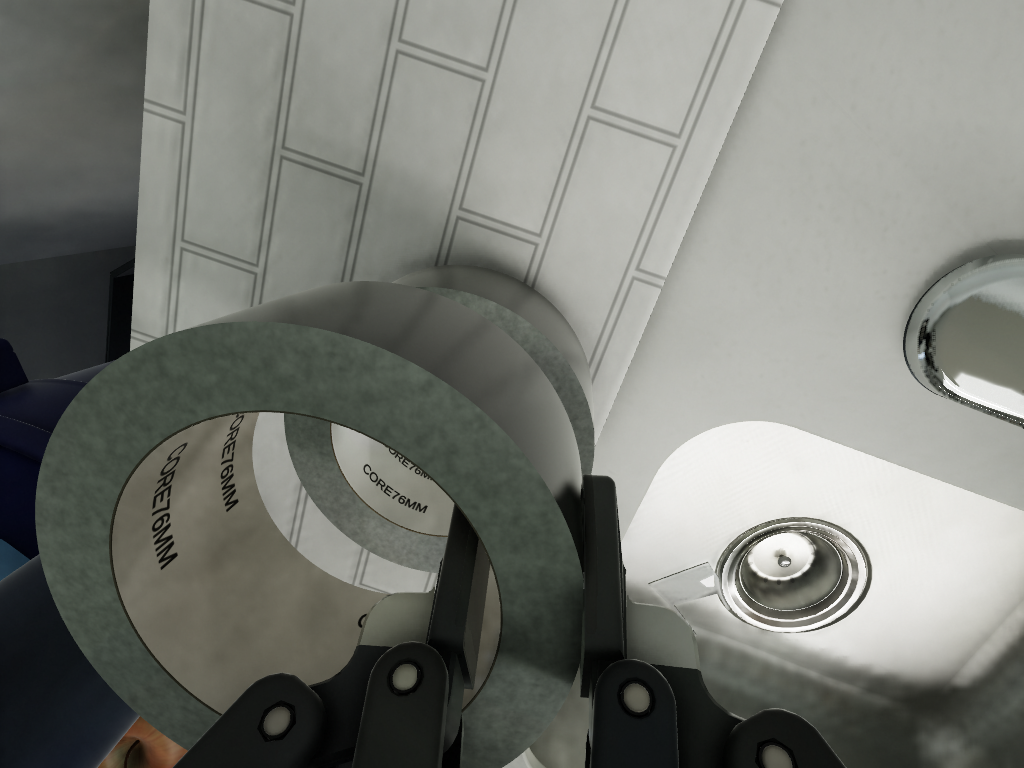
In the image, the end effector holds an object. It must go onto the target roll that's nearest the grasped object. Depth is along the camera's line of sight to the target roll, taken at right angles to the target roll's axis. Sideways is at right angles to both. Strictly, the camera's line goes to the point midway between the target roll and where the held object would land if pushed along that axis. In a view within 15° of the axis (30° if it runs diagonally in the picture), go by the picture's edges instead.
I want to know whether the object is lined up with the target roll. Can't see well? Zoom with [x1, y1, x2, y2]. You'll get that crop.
[90, 138, 720, 768]
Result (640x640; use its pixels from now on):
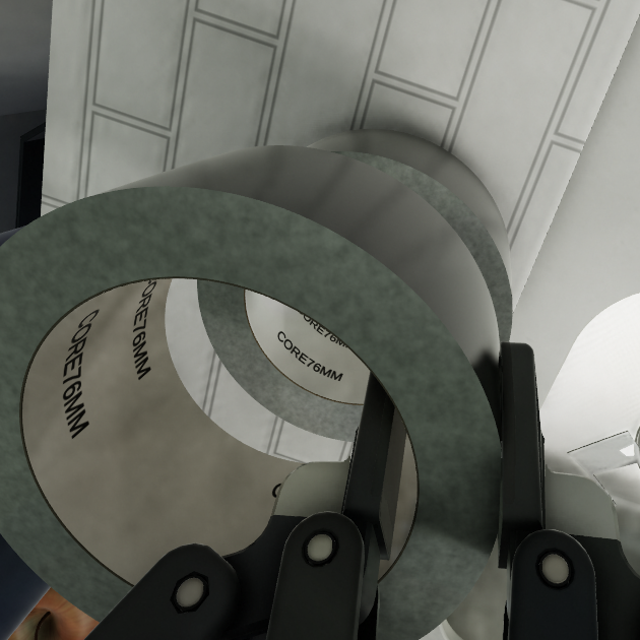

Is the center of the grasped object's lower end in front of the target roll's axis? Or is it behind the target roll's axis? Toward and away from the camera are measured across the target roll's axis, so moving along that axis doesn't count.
In front

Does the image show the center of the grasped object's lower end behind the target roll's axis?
No

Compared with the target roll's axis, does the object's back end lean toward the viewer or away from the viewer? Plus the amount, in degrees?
2° toward

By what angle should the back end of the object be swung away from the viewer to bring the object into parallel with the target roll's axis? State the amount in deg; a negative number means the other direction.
2

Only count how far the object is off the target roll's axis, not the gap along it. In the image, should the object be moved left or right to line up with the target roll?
Right

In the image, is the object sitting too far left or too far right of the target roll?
Left
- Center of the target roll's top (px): [350, 311]
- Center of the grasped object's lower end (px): [301, 346]
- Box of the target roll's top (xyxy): [196, 150, 512, 442]
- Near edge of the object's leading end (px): [398, 178]
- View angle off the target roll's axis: 30°
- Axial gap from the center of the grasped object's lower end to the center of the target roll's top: 43.7 mm
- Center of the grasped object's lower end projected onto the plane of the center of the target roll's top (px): [342, 282]
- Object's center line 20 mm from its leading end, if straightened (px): [273, 388]
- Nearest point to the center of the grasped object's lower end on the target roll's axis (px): [312, 381]
